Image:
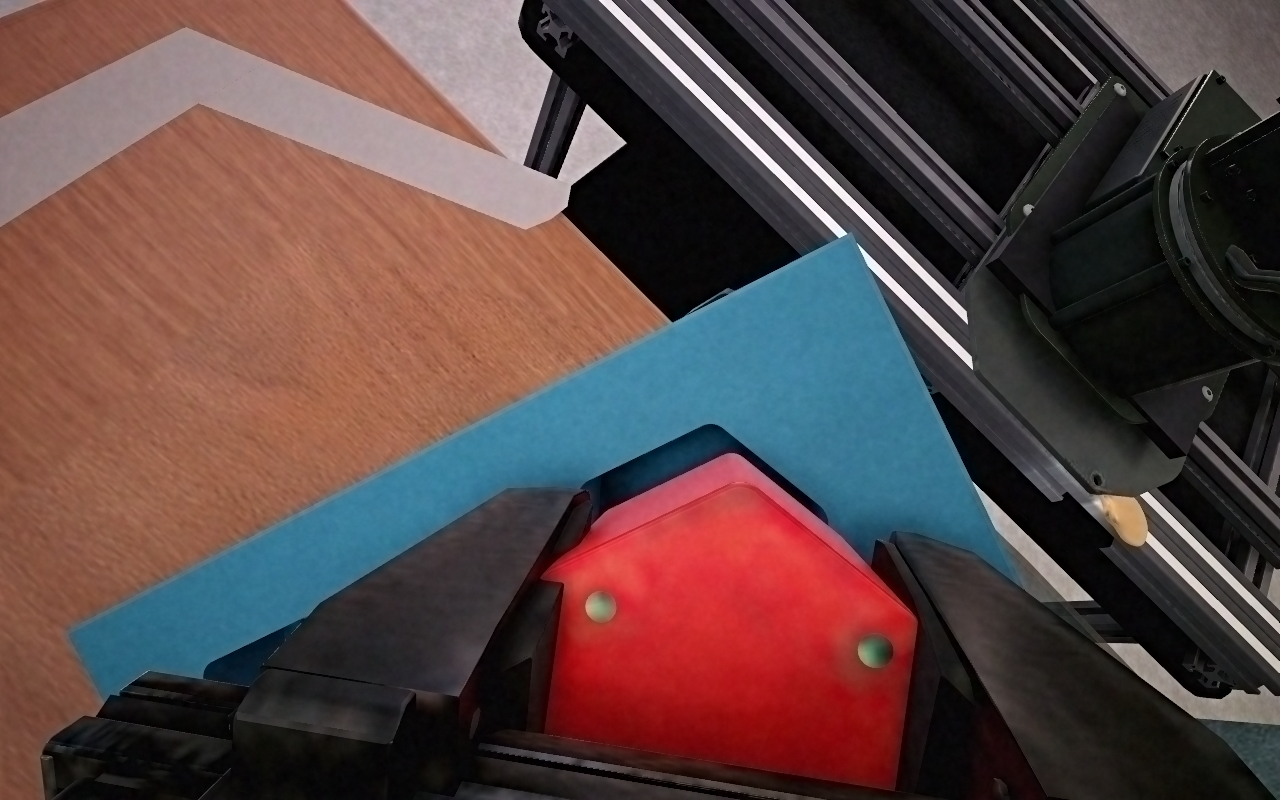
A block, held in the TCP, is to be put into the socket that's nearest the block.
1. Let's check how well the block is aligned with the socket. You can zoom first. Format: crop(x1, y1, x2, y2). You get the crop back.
crop(420, 250, 970, 800)
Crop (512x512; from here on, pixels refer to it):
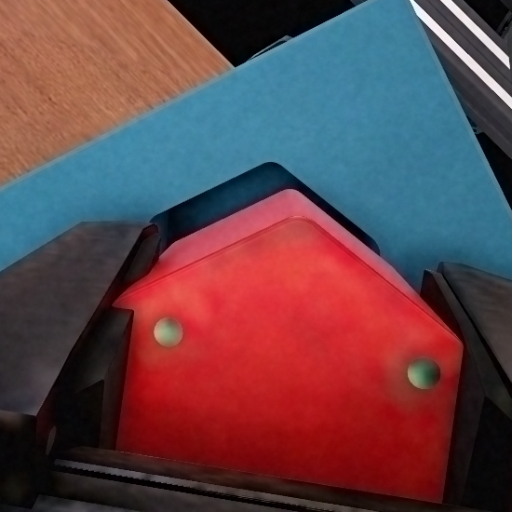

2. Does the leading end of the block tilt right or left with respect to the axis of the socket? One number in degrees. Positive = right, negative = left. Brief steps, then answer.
Leading end at (278, 322)
30 mm back along its center line: (279, 393)
If it were straight, that would be at (278, 416)
The difference has a component of 0.2 px left
At about 8.42 px/mm, that's 0.2 / 8.42 = 0.0 mm
Its back end leans asin(0.0 / 30) = 0° that way
Answer: 0

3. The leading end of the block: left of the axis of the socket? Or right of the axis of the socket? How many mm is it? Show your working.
Leading end at (278, 322), socket at (259, 295)
Gap along the axis ≈ 6.1 mm
Pushed straight in, it lands at (278, 309)
Its miss has a component of 19.1 px right
Scale that way ≈ 5.72 px/mm
Offset = 19.1 / 5.72 = 3.3 mm
Answer: 3.3 mm right

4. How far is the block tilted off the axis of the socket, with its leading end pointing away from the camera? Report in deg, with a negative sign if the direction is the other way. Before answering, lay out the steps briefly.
If it were straight, the block would be seen about 21° from end-on
It's seen about 16° from end-on
Its back end leans 21 - 16 = 5° closer to the camera, so its leading end points farther from the camera
Answer: +5

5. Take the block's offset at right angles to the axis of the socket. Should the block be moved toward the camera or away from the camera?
toward the camera

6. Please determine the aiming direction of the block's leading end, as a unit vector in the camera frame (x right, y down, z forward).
[0.11, 0.00, 0.99]

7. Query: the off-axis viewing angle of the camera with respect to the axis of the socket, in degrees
19

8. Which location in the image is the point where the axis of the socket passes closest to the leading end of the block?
(258, 307)
